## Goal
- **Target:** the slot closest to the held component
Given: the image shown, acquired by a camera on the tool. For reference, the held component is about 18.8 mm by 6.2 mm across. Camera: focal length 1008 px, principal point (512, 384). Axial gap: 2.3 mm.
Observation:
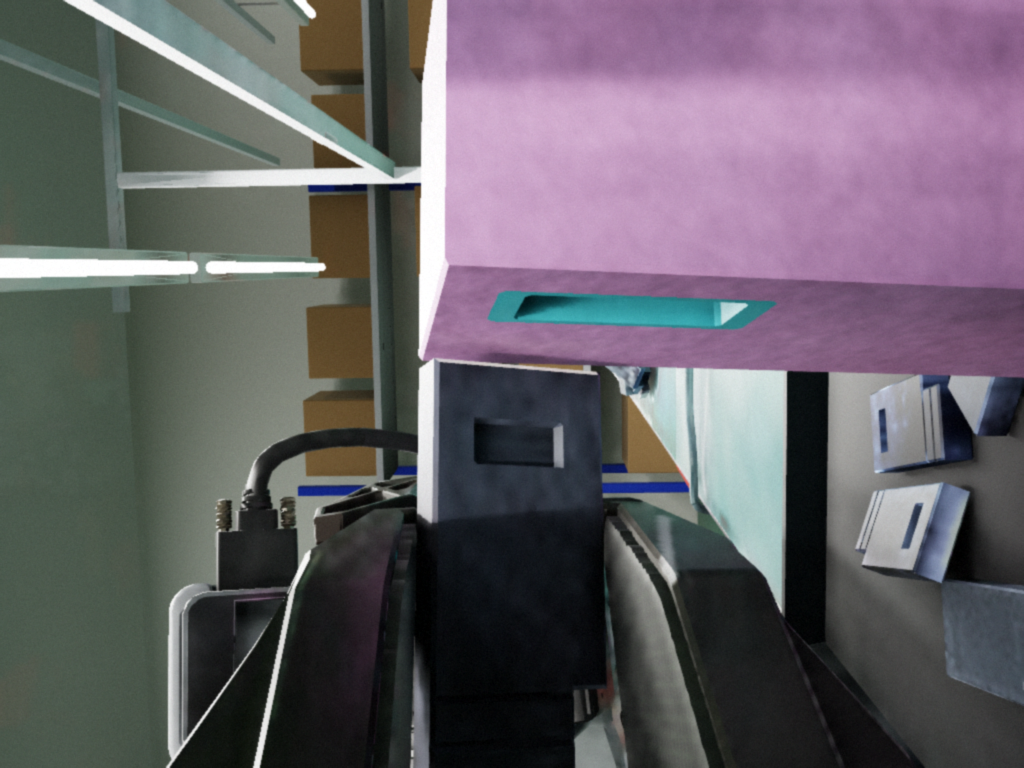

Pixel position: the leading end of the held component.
(510, 370)

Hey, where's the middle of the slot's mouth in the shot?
(628, 311)

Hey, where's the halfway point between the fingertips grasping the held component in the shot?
(514, 532)

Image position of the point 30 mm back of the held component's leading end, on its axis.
(511, 659)

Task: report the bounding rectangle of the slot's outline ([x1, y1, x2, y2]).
[512, 294, 750, 326]

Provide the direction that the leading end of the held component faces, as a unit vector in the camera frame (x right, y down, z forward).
[0.00, -0.98, 0.20]

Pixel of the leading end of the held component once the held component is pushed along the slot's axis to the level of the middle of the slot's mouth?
(510, 350)

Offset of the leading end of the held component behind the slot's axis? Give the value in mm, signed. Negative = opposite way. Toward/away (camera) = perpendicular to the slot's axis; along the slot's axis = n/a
14.2

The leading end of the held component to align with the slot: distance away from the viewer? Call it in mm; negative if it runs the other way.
-14.2

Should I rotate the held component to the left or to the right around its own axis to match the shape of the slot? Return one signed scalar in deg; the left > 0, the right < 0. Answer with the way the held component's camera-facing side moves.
13.1

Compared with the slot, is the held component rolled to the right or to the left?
Right

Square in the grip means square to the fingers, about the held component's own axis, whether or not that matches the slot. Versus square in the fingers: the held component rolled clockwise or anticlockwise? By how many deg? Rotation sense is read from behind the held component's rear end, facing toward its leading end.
Clockwise, 18.3°

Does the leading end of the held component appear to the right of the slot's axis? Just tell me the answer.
No
